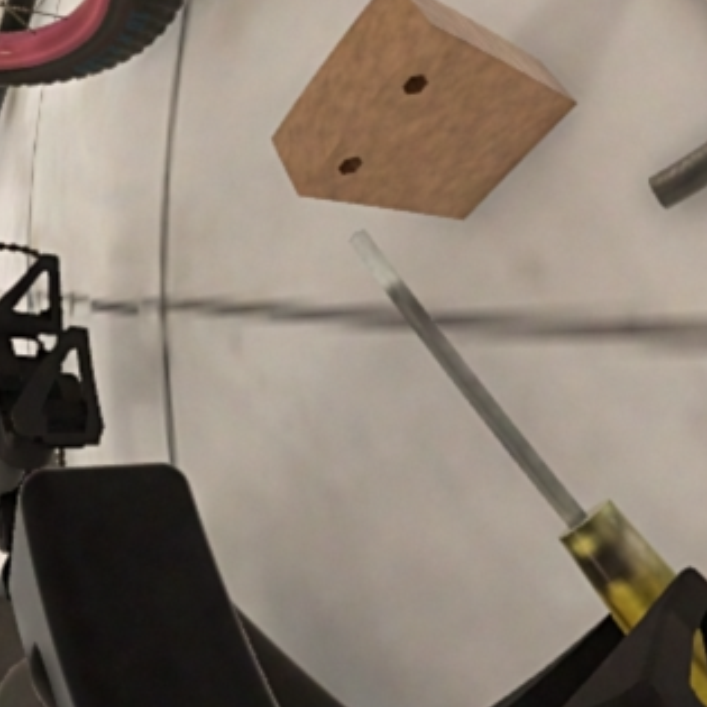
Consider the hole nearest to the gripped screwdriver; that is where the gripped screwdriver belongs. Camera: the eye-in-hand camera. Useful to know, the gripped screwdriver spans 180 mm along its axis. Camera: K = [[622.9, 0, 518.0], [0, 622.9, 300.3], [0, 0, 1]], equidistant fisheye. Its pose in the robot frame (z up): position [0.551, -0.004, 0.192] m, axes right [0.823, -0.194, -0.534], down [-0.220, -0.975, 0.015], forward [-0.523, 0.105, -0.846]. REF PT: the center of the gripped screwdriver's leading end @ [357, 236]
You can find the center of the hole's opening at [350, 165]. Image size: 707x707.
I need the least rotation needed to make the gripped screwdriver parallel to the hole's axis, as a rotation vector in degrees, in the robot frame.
[-6, -3, -1]
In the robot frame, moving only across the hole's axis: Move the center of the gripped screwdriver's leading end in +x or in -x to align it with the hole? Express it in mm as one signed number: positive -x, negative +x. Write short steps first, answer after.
Move right ≈ 8.0 mm, along [0.73, 0.34, -0.59]
Move away from the camera ≈ -4.1 mm, along [-0.53, -0.25, -0.81]
x: 8.0 × 0.73 + -4.1 × -0.53 = 8.0 mm
=> -8.0
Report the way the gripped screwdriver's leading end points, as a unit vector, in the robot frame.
[-0.44, 0.89, 0.12]
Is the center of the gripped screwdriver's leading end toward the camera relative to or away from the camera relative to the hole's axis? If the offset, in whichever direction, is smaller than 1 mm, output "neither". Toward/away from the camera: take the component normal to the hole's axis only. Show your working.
Leading end at [357, 236], hole at [350, 165]
Gap along the axis ≈ 19.9 mm
Pushed straight in, it lands at [330, 186]
Its miss has a component of 8.4 px away from the camera
Scale that way ≈ 2.02 px/mm
Offset = 8.4 / 2.02 = 4.2 mm
=> away
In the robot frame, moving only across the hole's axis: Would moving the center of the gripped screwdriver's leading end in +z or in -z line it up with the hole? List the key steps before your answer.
Move right ≈ 8.0 mm, along [0.73, 0.34, -0.59]
Move away from the camera ≈ -4.1 mm, along [-0.53, -0.25, -0.81]
z: 8.0 × -0.59 + -4.1 × -0.81 = -1.4 mm
=> -z
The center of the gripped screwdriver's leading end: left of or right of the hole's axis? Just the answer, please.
left
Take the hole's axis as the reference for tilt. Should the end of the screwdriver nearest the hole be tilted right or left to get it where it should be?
right
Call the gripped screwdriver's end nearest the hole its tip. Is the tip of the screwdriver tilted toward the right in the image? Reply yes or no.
no
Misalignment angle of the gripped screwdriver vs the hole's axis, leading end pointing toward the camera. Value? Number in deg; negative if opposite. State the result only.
5
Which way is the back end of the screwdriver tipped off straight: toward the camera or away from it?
The back end is tipped away from the camera.
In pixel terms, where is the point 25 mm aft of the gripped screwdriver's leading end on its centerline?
[406, 305]
